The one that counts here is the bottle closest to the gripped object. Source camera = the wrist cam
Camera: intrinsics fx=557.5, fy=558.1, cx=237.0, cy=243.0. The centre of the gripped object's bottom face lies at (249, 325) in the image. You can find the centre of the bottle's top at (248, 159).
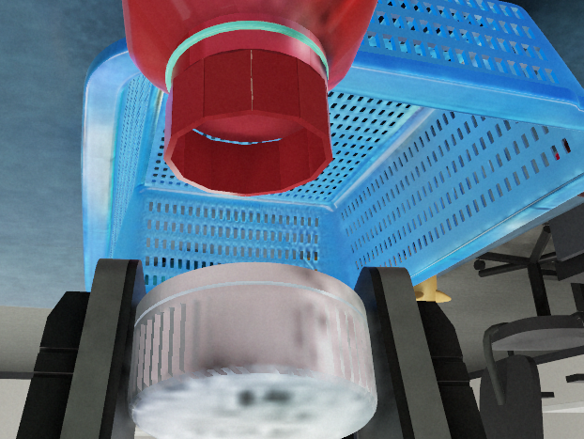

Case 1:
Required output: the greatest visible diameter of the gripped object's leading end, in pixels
231

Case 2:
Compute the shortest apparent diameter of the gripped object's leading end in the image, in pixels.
108

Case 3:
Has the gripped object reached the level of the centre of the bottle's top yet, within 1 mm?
no

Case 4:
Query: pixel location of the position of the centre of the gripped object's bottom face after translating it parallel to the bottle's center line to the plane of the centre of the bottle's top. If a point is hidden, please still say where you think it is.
(246, 151)

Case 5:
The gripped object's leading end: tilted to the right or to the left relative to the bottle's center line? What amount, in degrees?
0°

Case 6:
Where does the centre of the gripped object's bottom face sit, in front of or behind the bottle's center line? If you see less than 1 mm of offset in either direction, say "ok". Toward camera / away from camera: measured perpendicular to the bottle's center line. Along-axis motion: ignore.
in front

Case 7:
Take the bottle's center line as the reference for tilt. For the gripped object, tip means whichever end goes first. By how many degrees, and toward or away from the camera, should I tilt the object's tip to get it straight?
14 degrees, toward the camera.

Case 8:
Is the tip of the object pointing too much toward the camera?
No
